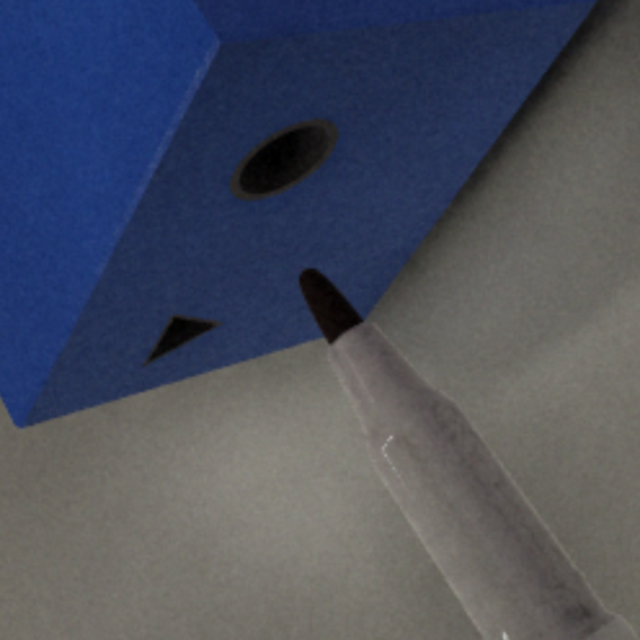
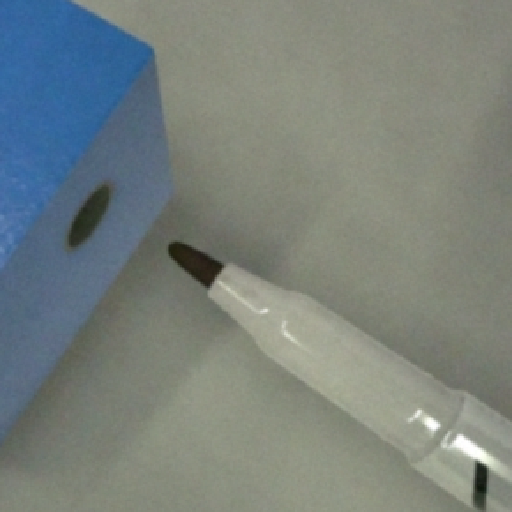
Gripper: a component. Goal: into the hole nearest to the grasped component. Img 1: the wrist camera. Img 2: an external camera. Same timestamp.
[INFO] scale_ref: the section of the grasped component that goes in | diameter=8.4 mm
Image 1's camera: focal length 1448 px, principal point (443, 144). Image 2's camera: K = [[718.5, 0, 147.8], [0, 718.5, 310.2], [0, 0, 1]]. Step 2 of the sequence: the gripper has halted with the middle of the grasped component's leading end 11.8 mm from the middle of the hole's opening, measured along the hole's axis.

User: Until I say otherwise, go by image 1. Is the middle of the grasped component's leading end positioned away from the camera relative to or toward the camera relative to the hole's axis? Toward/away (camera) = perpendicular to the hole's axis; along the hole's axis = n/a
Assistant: Toward

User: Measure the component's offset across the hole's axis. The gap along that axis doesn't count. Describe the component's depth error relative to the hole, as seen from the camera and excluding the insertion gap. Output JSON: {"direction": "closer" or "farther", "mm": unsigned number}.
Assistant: {"direction": "closer", "mm": 4.7}

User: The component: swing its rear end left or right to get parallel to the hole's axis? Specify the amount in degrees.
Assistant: 2° left

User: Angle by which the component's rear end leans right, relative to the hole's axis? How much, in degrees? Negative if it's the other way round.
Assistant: 2

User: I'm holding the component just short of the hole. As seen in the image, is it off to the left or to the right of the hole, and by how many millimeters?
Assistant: To the left, 3.6 mm

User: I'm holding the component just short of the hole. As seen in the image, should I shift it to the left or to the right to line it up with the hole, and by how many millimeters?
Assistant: To the right, 3.6 mm

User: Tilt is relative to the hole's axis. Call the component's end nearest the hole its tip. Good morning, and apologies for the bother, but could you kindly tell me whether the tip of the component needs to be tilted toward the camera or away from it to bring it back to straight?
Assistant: Away

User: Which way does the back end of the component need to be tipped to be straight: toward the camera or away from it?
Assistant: The back end needs to be tipped toward the camera.
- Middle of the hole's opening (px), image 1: (284, 160)
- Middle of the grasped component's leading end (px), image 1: (304, 271)
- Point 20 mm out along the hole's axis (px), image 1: (402, 342)
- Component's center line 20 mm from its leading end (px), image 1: (442, 473)
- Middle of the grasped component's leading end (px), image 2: (169, 245)
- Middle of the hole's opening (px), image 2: (89, 217)
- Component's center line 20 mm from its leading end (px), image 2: (313, 343)
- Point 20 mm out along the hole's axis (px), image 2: (222, 300)
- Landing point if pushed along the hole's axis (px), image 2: (87, 193)
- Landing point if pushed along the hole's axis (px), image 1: (235, 162)

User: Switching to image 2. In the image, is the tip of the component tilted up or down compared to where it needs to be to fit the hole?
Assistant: up

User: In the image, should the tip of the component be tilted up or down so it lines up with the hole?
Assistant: down
